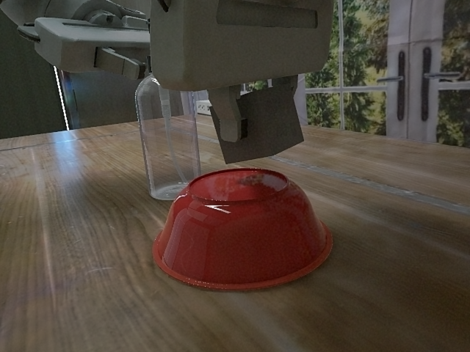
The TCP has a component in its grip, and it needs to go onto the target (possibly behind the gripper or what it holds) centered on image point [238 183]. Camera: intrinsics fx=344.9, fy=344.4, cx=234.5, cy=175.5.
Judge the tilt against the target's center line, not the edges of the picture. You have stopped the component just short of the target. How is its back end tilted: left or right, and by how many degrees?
Left, 13°
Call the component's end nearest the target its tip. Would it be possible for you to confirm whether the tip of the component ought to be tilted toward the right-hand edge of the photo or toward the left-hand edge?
It ought to be tilted toward the left-hand edge.
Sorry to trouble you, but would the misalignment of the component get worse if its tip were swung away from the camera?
No
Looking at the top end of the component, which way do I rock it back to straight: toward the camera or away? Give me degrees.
Toward the camera, 8°
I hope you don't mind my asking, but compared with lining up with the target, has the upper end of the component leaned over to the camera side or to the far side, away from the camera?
Far side
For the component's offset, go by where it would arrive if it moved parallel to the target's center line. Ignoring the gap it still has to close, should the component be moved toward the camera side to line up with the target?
Yes
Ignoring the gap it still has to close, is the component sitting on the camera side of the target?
No
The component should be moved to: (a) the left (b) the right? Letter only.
a
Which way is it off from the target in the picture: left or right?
Right
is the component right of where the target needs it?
yes
